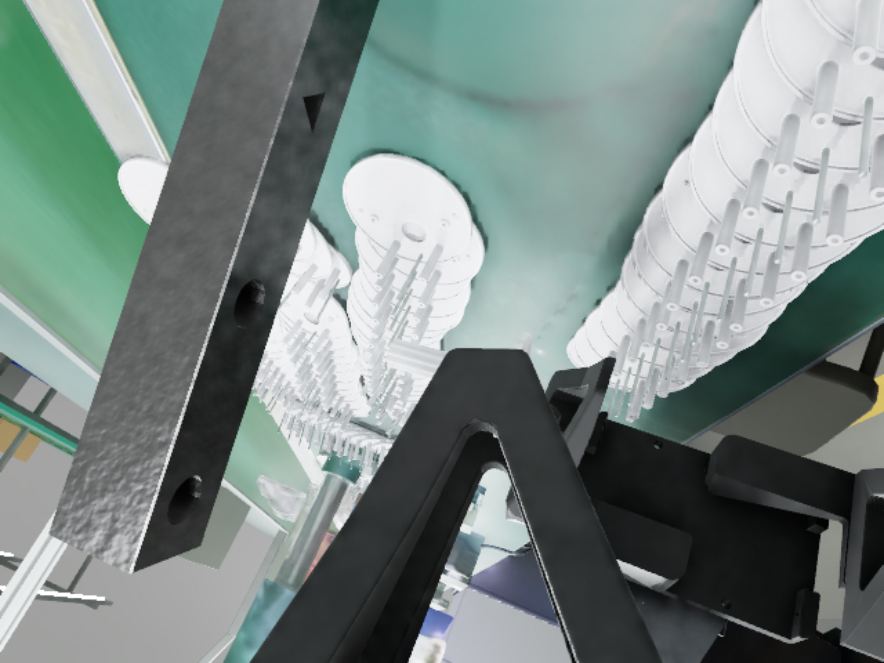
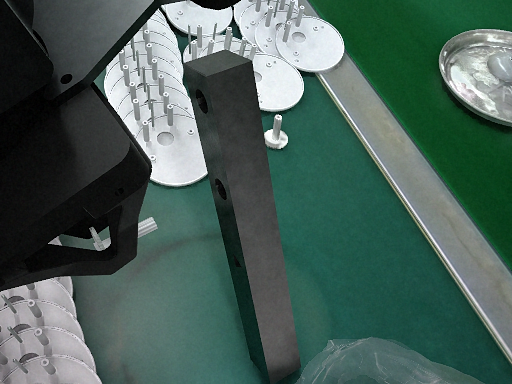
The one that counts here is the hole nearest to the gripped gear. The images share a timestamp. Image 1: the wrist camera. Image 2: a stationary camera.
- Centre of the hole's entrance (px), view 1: (249, 303)
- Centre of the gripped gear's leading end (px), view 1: (392, 352)
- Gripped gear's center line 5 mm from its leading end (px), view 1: (415, 358)
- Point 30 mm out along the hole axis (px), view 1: (372, 345)
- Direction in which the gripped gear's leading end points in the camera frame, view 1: [-0.94, -0.24, 0.25]
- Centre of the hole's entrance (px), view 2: (220, 189)
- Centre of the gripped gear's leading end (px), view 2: (154, 222)
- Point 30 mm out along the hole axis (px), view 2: (163, 214)
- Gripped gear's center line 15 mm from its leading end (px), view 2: (123, 238)
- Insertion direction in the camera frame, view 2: [0.85, -0.38, 0.36]
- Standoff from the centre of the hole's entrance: 35.7 mm
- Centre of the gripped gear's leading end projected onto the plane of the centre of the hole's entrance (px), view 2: (224, 192)
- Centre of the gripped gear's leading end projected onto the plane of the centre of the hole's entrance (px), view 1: (242, 301)

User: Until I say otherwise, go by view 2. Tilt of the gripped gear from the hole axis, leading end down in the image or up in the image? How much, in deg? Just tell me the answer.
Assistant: 2.8 degrees up

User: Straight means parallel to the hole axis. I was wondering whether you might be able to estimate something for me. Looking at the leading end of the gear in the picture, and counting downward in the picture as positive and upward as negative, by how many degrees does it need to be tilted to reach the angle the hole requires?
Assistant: +2.8°

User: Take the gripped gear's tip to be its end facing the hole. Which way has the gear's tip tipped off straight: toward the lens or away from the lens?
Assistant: Toward the lens, by 2.0°.

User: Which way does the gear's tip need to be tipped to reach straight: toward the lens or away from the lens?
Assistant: Away from the lens, by 2.0°.

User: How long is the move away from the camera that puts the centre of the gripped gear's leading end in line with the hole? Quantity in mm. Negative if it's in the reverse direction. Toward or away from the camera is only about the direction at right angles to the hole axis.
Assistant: 2.6

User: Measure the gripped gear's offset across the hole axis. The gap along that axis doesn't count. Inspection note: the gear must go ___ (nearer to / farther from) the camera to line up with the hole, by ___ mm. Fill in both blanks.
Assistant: Farther from, 2.6 mm
